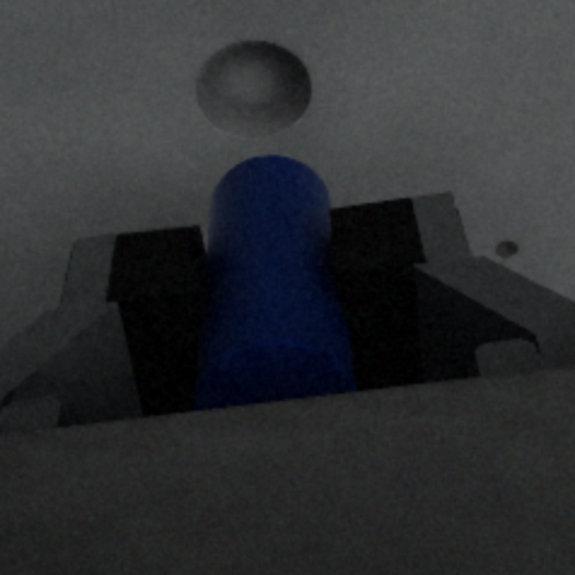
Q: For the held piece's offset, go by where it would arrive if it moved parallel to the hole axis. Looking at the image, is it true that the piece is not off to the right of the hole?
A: No

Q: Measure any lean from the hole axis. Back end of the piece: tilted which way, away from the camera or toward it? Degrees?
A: Toward the camera, 15°

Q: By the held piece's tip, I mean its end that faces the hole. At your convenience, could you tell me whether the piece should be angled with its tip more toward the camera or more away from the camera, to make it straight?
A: Toward
